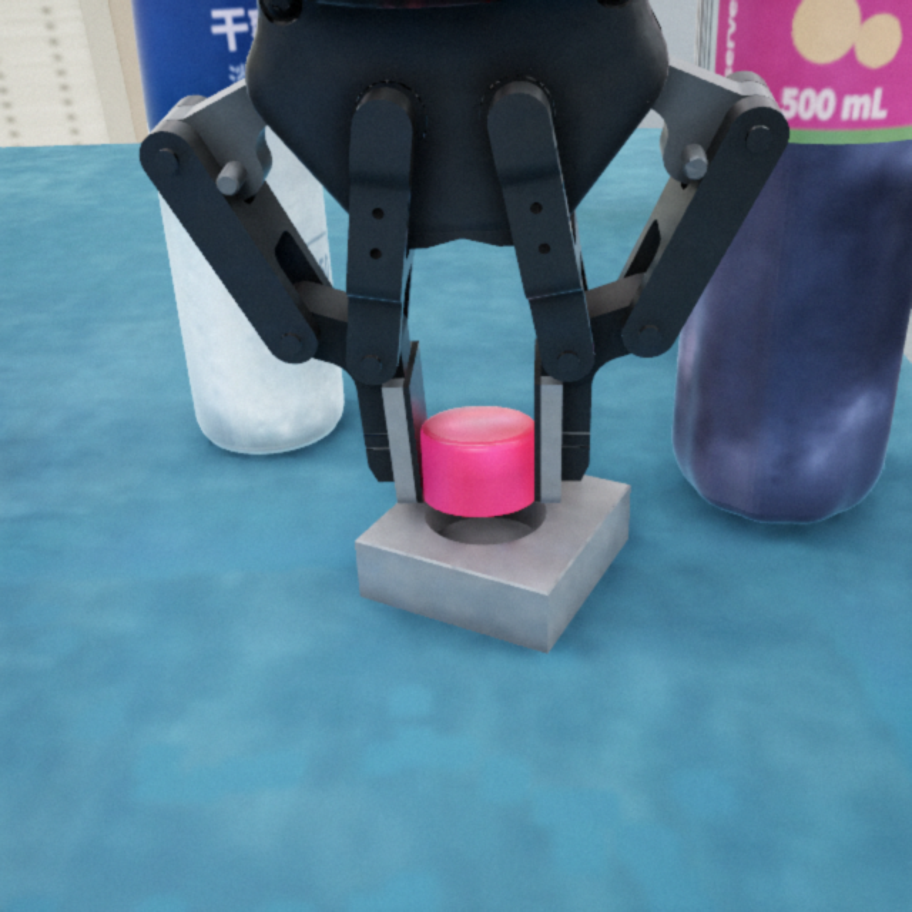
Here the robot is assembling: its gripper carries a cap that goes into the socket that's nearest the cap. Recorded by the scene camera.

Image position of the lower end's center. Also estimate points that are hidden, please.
(480, 492)
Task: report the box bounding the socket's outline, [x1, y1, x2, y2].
[424, 480, 546, 545]
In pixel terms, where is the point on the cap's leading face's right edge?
(537, 490)
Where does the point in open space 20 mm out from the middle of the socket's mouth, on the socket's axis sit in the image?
(483, 443)
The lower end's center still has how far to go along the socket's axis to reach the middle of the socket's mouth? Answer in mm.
5 mm
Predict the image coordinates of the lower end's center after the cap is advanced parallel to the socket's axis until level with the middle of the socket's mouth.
(480, 507)
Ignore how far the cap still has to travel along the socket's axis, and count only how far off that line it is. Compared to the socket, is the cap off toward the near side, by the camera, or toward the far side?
Toward the far side, 2 mm.
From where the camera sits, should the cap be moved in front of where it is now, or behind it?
in front
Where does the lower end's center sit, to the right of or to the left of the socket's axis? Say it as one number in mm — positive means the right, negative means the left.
-1
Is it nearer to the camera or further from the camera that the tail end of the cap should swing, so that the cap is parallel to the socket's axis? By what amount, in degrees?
Nearer, 6°
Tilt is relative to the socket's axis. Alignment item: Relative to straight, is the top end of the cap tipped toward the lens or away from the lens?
The top end is tipped 6° away from the lens.
